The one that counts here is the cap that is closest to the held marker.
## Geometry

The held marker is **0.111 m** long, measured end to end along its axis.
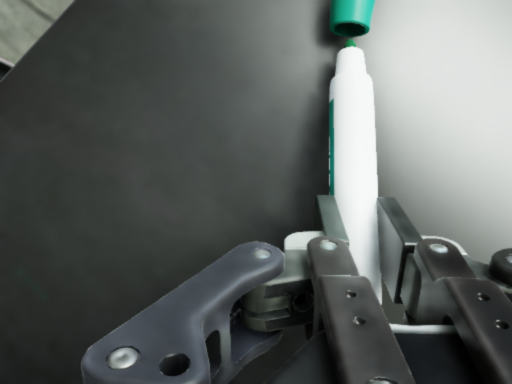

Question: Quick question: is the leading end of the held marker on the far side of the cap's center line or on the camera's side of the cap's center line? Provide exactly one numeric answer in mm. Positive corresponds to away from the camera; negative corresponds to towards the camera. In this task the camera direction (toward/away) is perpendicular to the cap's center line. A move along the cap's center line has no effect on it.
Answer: +5.1
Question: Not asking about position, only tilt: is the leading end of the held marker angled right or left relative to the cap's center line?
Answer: left
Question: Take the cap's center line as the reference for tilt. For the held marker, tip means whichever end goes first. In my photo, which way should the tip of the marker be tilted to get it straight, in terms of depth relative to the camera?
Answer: Toward the camera
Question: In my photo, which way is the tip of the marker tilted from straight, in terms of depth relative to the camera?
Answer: Away from the camera
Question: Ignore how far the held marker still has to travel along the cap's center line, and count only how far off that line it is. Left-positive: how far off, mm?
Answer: -0.9 mm
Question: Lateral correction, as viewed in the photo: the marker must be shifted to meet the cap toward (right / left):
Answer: Left
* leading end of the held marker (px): (349, 40)
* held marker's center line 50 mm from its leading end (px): (352, 145)
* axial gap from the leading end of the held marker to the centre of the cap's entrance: 2.7 mm
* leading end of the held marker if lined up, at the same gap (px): (348, 36)
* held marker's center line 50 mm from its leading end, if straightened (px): (334, 155)
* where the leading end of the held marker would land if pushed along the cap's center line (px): (350, 34)
